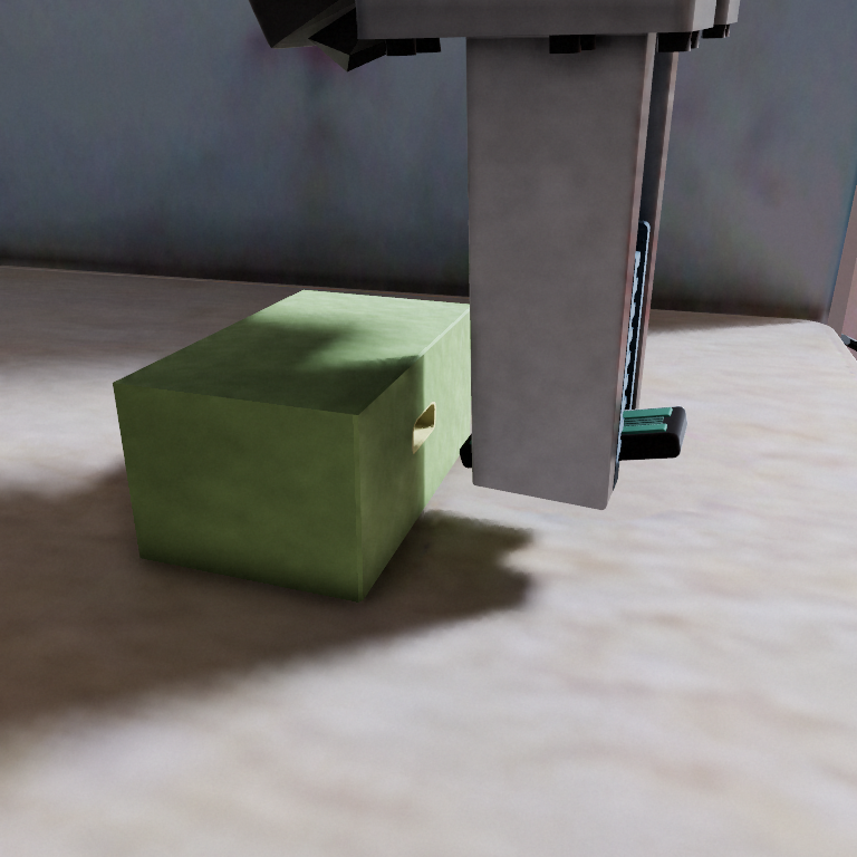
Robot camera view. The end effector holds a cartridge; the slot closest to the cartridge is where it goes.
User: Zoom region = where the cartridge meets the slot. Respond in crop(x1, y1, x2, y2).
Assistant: crop(290, 260, 730, 700)
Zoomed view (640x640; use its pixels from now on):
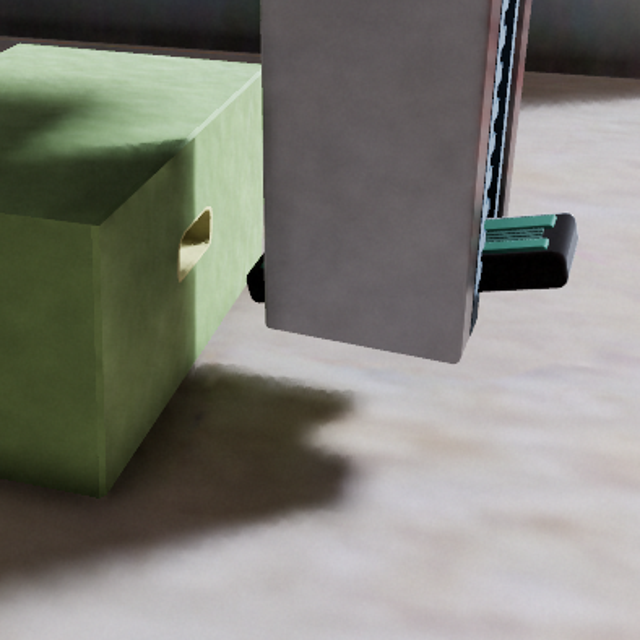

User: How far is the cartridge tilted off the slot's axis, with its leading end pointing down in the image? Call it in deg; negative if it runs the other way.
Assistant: +11

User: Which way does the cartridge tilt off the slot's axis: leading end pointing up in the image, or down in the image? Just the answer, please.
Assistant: down

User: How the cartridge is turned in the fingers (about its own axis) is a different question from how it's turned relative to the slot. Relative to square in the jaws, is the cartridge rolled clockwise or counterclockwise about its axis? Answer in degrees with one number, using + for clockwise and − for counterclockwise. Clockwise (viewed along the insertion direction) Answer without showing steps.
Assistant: -1

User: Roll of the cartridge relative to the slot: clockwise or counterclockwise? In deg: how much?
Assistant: 5 deg counterclockwise

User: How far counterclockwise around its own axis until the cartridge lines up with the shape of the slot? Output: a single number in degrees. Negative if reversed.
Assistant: -5

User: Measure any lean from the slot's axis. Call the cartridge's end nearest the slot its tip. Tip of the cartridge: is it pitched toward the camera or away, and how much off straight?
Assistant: Away, 12°

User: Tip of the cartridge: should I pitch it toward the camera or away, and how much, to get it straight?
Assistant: Toward, 12°
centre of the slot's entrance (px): (195, 241)
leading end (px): (262, 268)
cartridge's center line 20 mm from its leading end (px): (407, 259)
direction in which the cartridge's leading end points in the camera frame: [-0.89, 0.07, 0.46]
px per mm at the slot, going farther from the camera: 2.1
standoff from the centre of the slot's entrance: 9 mm
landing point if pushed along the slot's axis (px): (195, 259)
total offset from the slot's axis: 3 mm
